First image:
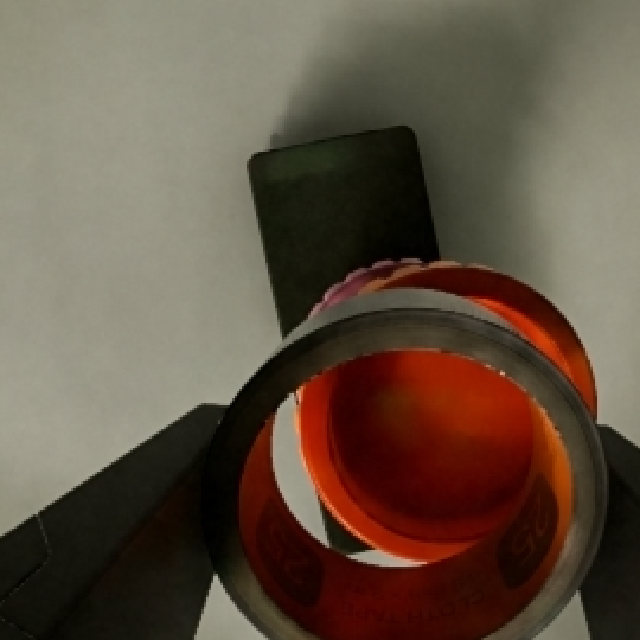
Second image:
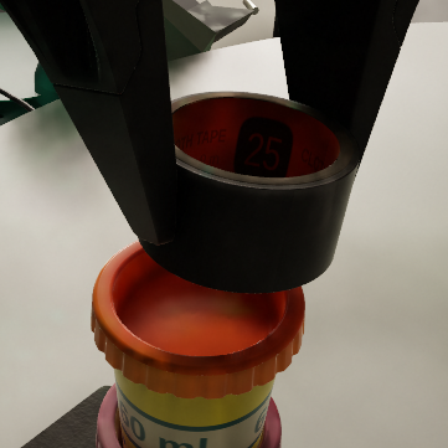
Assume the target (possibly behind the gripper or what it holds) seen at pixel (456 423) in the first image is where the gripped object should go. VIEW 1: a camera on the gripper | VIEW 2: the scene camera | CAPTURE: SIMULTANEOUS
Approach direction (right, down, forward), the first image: [-0.10, -0.10, 0.99]
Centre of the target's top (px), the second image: (198, 291)
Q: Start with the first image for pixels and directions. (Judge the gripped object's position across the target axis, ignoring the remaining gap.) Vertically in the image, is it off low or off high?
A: Low
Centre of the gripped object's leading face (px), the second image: (234, 234)
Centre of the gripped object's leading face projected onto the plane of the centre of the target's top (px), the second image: (231, 273)
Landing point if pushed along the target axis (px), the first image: (391, 429)
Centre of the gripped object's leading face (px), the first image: (403, 448)
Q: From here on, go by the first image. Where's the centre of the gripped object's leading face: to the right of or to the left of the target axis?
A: Left
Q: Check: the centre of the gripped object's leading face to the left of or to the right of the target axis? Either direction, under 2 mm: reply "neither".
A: Left
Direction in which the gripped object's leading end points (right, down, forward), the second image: [-0.10, 0.81, 0.58]
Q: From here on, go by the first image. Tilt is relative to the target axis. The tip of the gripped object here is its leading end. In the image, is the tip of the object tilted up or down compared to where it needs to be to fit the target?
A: up
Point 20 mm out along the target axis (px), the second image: (202, 223)
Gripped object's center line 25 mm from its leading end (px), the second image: (251, 136)
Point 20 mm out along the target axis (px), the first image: (489, 456)
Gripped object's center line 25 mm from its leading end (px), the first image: (409, 514)
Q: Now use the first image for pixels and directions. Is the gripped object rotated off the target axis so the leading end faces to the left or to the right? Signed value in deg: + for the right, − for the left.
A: 7
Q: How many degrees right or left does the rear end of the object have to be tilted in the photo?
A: 7° right.
